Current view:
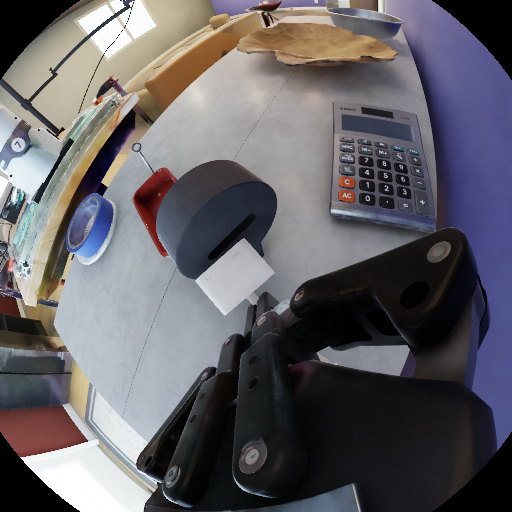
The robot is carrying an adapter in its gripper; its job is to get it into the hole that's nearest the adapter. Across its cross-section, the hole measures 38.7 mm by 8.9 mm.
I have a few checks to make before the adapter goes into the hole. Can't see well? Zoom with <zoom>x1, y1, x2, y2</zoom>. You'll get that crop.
<zoom>150, 170, 300, 320</zoom>
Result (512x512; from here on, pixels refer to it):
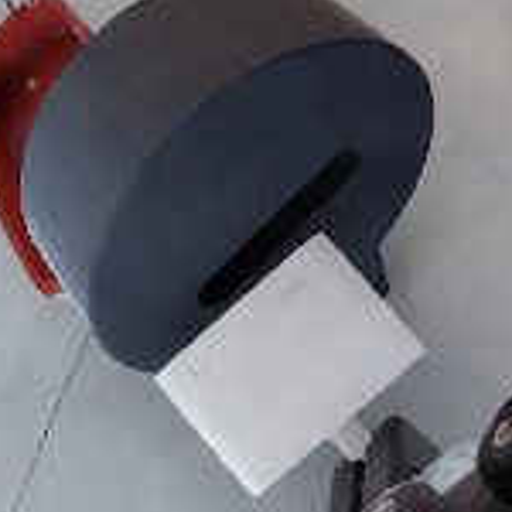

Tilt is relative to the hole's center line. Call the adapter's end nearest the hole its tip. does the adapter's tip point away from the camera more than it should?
no

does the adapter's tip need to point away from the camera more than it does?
yes

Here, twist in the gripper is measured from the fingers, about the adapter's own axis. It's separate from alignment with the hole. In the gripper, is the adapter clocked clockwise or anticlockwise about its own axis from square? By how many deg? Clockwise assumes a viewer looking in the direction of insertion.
10° clockwise
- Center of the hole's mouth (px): (280, 227)
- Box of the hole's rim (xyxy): [198, 147, 361, 305]
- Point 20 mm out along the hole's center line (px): (354, 305)
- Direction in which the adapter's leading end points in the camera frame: [-0.66, -0.75, 0.07]
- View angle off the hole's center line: 59°
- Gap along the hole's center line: 6.4 mm
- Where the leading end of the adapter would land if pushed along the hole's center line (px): (216, 281)
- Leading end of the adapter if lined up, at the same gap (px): (303, 251)
